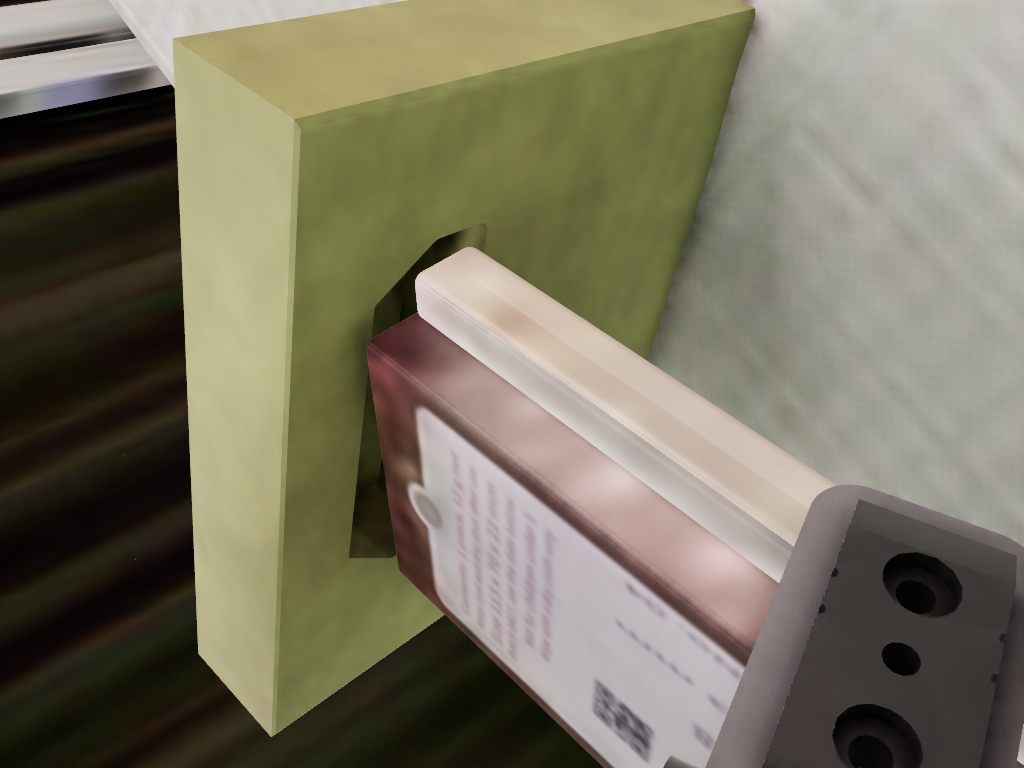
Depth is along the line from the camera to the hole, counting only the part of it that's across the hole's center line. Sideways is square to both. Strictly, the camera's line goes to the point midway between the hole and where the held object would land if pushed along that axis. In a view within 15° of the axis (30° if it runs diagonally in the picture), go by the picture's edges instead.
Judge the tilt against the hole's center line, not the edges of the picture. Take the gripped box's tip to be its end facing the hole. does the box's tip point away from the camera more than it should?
yes
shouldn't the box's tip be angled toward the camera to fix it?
yes
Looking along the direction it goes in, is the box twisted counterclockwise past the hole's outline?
Yes.
